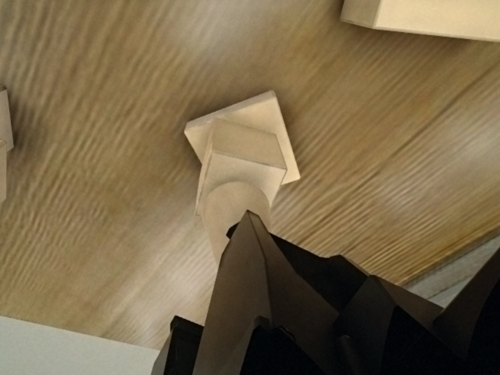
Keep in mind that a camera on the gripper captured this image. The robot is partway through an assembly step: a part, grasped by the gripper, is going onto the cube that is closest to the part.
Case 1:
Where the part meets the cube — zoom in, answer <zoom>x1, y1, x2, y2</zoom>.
<zoom>140, 120, 340, 320</zoom>
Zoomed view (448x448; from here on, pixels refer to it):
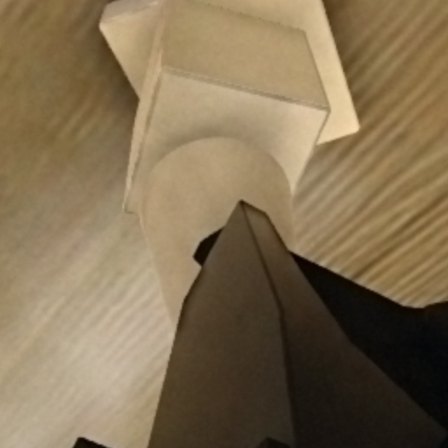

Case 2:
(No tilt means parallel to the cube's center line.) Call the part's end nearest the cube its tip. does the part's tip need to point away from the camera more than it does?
no

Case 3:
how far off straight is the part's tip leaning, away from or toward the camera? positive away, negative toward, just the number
+12°

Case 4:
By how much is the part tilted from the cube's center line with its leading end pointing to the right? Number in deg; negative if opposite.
-4

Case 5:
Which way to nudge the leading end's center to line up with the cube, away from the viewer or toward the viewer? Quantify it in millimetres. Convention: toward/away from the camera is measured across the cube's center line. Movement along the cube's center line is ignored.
1.0 mm toward

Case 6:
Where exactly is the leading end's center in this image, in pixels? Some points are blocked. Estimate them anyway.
(216,205)

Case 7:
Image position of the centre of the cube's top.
(223,164)

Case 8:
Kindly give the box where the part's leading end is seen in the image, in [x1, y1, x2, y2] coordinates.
[139, 135, 291, 268]

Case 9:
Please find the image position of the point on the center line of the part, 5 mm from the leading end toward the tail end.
(219,221)

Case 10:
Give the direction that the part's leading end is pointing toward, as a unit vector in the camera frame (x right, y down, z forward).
[-0.14, -0.42, 0.90]

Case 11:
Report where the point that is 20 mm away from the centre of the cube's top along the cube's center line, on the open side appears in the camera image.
(229,248)

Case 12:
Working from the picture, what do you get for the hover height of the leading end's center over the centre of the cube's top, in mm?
9.4

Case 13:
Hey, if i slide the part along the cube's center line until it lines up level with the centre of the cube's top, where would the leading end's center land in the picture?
(214,168)

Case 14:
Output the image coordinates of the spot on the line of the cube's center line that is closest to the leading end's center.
(225,200)

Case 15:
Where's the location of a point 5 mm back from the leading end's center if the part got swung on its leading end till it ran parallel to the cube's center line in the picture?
(217,227)
